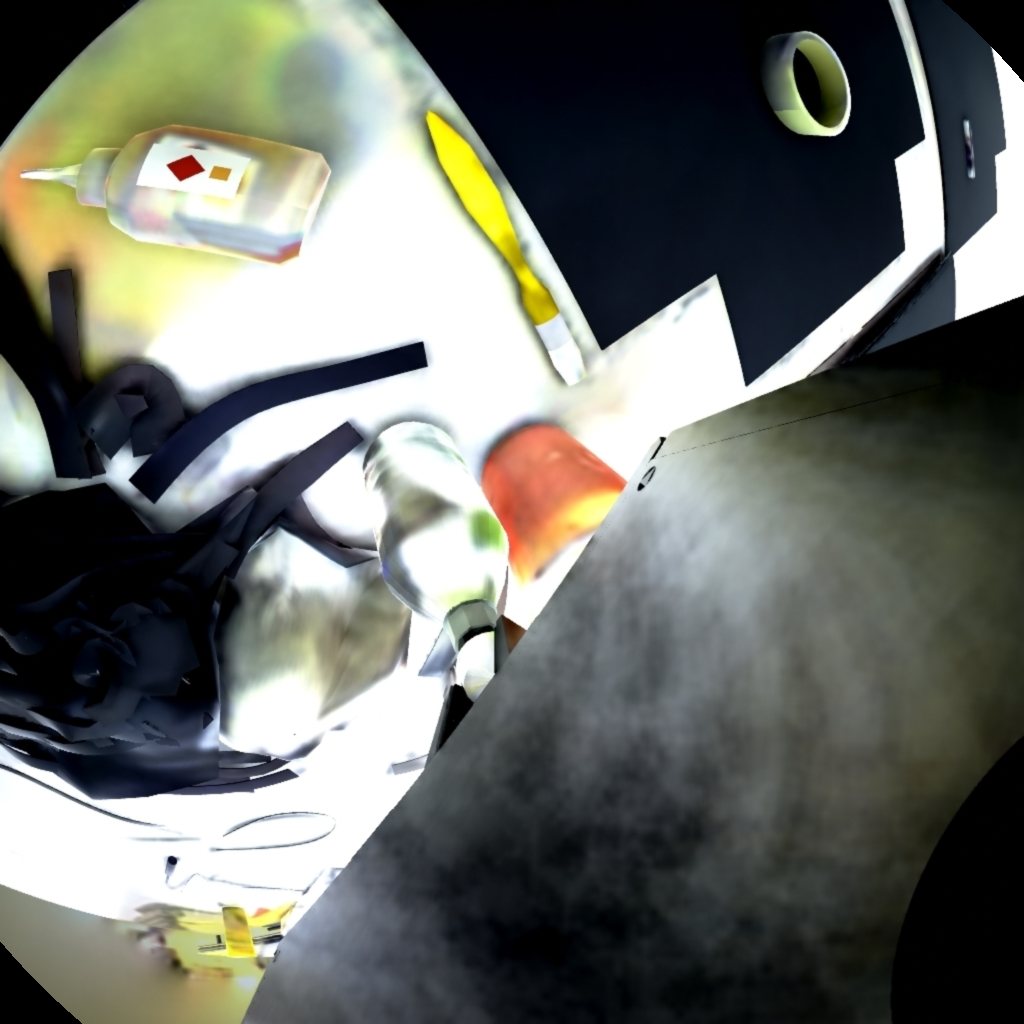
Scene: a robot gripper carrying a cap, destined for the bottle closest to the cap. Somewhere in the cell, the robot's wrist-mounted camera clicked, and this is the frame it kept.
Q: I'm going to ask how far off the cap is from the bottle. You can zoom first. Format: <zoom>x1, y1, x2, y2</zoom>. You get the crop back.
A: <zoom>430, 580, 550, 700</zoom>
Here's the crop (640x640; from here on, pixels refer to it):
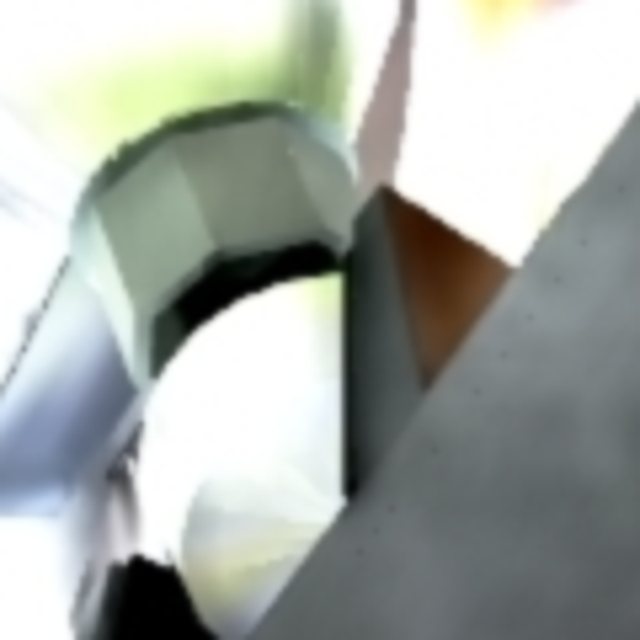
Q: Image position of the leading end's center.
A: (312, 421)
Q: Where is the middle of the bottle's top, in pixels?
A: (264, 325)
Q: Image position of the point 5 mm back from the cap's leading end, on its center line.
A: (328, 454)
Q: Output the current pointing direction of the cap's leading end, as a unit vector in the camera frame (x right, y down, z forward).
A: [-0.29, -0.22, 0.93]
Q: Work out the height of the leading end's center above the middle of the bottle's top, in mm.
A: 11
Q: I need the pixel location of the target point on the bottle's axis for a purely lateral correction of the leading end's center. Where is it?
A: (308, 425)
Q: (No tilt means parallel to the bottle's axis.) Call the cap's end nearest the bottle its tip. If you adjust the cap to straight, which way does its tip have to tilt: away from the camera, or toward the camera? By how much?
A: Toward the camera, 22.5 degrees
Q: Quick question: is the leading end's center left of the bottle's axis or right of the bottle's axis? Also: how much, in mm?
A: 0 mm
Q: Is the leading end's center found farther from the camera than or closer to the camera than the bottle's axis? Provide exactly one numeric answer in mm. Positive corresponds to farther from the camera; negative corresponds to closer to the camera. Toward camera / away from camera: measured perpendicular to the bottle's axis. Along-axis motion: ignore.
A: 0
